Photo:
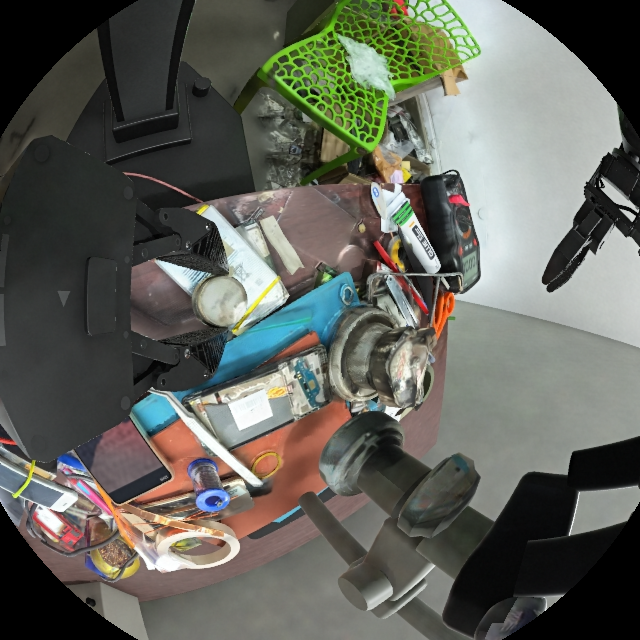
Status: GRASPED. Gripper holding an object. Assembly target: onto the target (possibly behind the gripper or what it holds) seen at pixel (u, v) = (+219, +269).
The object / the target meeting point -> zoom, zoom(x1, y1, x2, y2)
zoom(90, 140, 370, 420)
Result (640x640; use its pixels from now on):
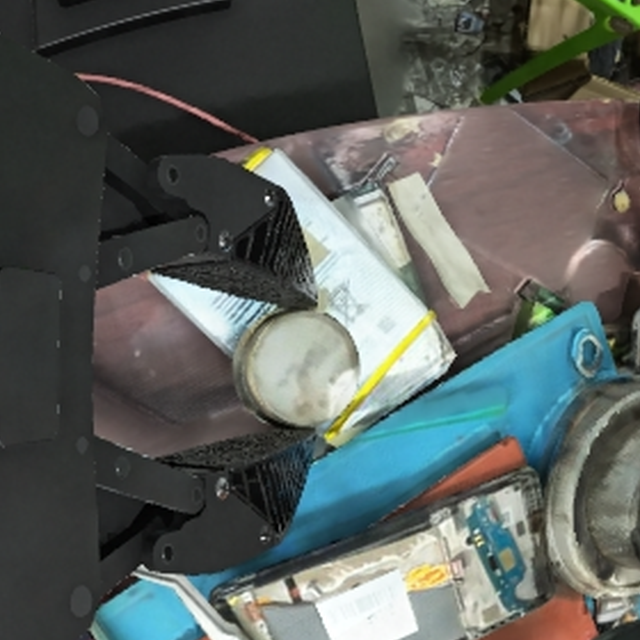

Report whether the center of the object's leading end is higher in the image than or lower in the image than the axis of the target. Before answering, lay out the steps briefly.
Leading end at (289, 368), target at (296, 295)
Gap along the axis ≈ 12.2 mm
Pushed straight on, it lands at (284, 363)
Its miss has a component of 66.6 px down in the image
Scale that way ≈ 2.67 px/mm
Offset = 66.6 / 2.67 = 24.9 mm
Answer: Lower

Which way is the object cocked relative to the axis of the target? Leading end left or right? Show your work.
Leading end at (289, 368)
20 mm back along its center line: (306, 368)
If it were straight, that would be at (299, 377)
The difference has a component of 8.1 px right
At about 2.99 px/mm, that's 8.1 / 2.99 = 2.7 mm
Its tail end leans asin(2.7 / 20) = 8° that way, so its leading end points left
Answer: Left

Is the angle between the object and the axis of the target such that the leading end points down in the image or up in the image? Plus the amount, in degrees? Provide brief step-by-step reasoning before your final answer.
Leading end at (289, 368)
20 mm back along its center line: (306, 368)
If it were straight, that would be at (299, 377)
The difference has a component of 8.5 px up in the image
At about 3.05 px/mm, that's 8.5 / 3.05 = 2.8 mm
Its tail end leans asin(2.8 / 20) = 8° that way, so its leading end points down in the image
Answer: 8 degrees down
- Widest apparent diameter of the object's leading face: 119 px
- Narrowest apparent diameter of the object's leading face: 111 px
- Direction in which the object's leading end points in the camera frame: [-0.64, -0.06, 0.77]
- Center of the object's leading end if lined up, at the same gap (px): (302, 296)
